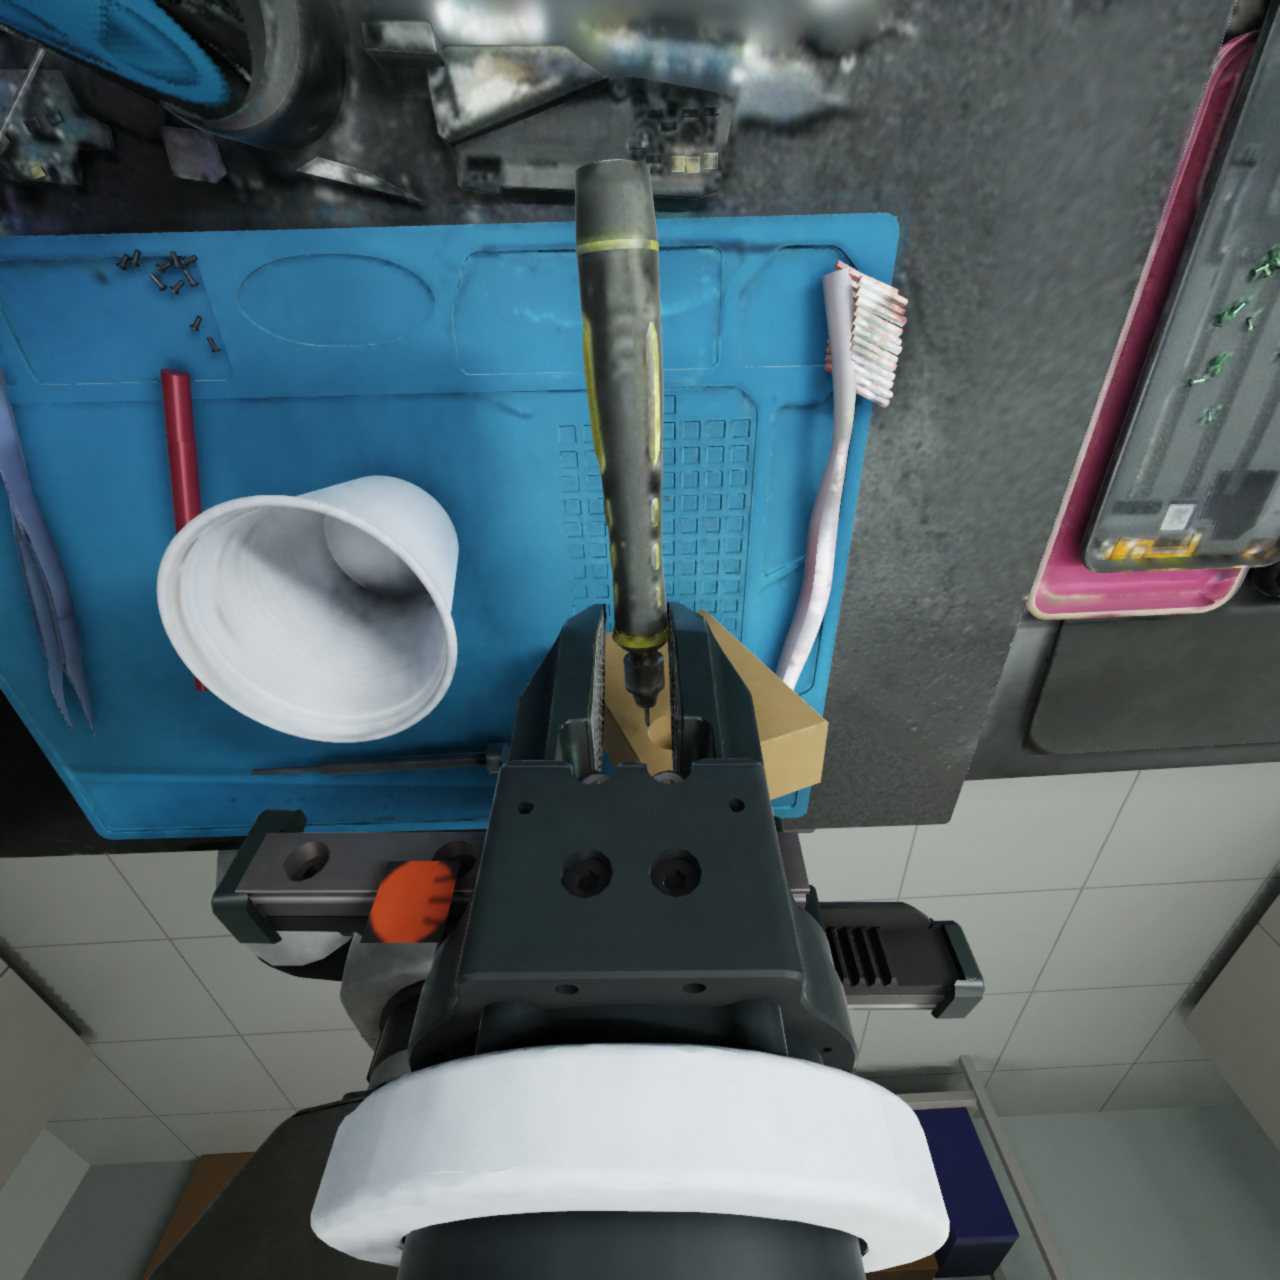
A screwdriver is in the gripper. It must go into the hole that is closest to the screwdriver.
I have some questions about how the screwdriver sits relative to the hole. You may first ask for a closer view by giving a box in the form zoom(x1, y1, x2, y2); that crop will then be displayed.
zoom(540, 610, 750, 820)
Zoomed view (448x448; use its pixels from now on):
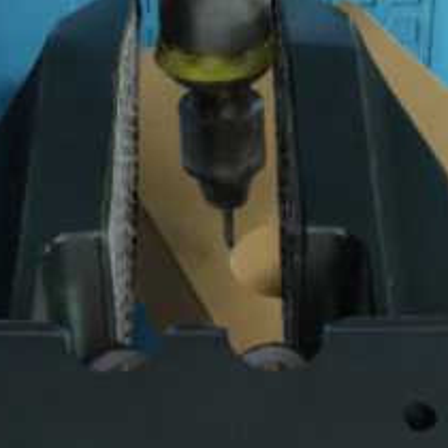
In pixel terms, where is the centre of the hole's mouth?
(289, 259)
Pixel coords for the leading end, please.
(229, 247)
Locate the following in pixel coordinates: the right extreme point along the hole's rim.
(350, 256)
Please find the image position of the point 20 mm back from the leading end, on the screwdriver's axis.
(221, 110)
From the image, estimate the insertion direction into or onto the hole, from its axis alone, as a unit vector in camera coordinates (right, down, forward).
[0.05, 0.86, 0.51]
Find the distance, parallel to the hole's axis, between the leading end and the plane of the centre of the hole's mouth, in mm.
3 mm
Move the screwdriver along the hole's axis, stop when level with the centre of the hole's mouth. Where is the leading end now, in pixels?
(230, 263)
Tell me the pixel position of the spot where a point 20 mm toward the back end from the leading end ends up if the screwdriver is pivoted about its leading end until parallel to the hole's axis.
(222, 116)
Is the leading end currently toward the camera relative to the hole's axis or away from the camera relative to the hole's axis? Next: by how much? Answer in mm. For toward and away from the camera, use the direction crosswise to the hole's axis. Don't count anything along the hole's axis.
0 mm
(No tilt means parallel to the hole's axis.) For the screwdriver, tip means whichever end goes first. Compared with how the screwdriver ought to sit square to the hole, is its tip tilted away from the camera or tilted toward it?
Toward it
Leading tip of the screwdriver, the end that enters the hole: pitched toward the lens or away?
Toward the lens
